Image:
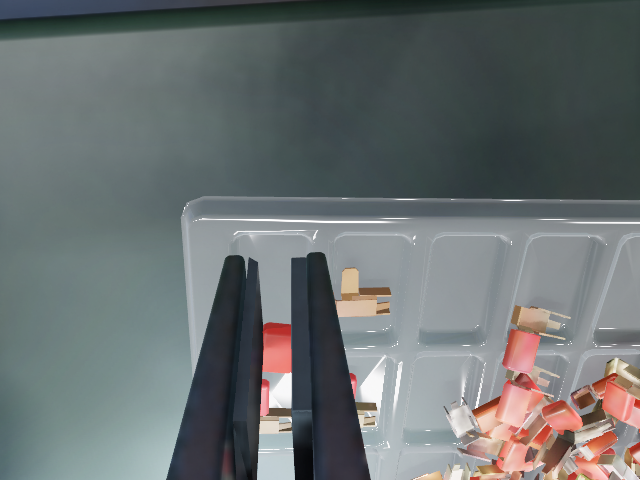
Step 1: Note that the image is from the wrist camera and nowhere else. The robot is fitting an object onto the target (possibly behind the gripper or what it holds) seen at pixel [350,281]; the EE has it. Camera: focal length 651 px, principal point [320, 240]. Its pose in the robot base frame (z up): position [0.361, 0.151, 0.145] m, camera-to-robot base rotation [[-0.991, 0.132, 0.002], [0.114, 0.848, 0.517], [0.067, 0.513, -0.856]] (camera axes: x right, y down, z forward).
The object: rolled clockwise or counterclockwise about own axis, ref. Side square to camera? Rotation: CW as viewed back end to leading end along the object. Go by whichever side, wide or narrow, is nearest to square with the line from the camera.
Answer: Clockwise
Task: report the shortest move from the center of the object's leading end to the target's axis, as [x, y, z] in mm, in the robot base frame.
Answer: [-18.4, 5.8, 0.0]
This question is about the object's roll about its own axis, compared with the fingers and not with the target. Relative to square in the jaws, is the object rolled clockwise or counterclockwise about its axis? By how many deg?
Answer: 10° clockwise
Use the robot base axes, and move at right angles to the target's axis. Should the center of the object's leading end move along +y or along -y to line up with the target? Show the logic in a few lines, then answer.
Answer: Move right ≈ 18.6 mm, along [-1.00, 0.03, 0.00]
Move farther from the camera ≈ 5.2 mm, along [0.03, 1.00, 0.00]
y: 18.6 × 0.03 + 5.2 × 1.0 = 5.8 mm
=> +y
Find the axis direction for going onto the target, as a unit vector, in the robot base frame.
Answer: [0.00, 0.00, -1.00]
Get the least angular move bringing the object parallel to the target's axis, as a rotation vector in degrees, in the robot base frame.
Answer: [1, -2, 0]
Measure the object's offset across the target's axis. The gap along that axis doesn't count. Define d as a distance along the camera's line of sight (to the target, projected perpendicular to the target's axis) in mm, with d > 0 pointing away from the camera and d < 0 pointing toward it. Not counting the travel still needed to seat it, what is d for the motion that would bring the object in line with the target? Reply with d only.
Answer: 5.2
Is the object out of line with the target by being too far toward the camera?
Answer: Yes
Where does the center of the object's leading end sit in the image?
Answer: [278, 340]
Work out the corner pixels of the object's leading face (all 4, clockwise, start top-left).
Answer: [263, 319], [299, 322], [293, 361], [257, 357]
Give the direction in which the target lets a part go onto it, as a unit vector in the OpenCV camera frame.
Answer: [-0.07, -0.51, 0.86]
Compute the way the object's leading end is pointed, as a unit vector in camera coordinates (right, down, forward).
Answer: [-0.04, -0.53, 0.85]
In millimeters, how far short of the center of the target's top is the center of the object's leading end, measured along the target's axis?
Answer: 27.2 mm
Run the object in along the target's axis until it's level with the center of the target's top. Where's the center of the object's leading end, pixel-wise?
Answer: [277, 272]
